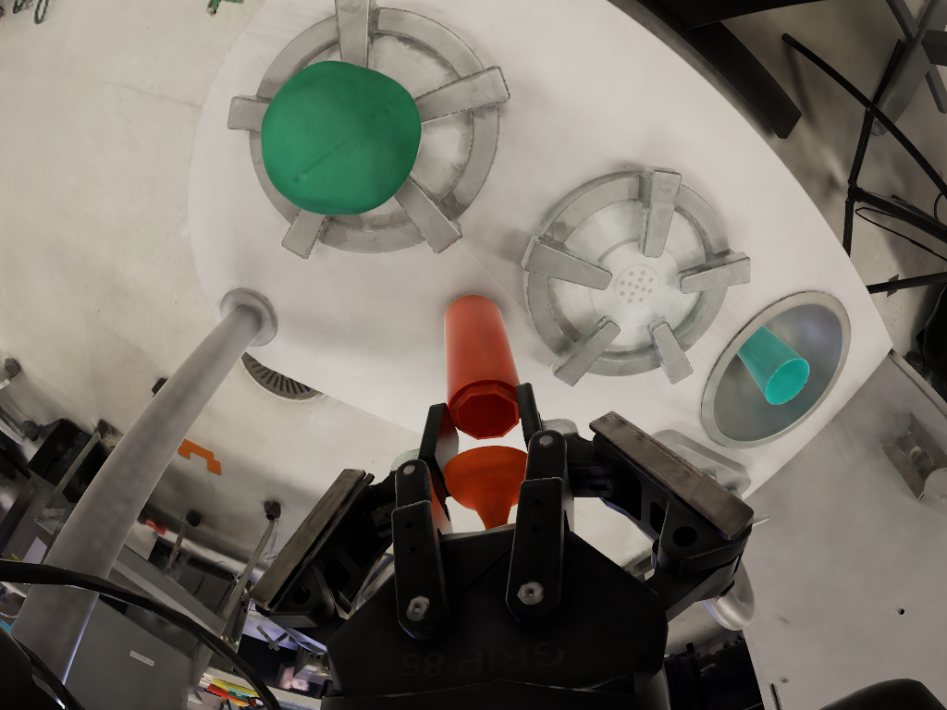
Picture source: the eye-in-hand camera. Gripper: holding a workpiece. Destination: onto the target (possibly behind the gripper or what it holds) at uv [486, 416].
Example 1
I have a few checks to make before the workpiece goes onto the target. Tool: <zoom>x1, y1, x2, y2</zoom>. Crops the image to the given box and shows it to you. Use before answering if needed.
<zoom>370, 330, 570, 530</zoom>
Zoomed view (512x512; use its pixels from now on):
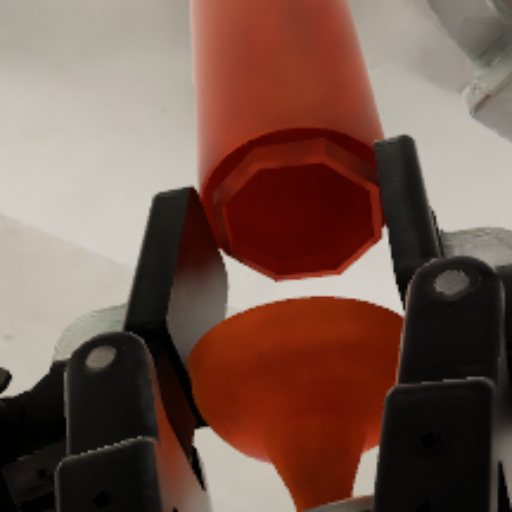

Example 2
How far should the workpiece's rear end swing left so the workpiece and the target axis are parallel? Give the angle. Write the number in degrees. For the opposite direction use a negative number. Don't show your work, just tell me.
+1

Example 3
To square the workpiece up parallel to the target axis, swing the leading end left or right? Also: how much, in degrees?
right, 1°

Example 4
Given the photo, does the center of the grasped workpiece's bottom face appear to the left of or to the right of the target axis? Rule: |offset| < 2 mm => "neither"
neither

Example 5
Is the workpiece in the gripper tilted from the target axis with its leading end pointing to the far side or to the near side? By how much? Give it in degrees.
near side, 6°
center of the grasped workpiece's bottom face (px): (306, 365)
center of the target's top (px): (299, 221)
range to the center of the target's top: 17.8 cm
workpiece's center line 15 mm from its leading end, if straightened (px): (309, 447)
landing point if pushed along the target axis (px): (300, 225)
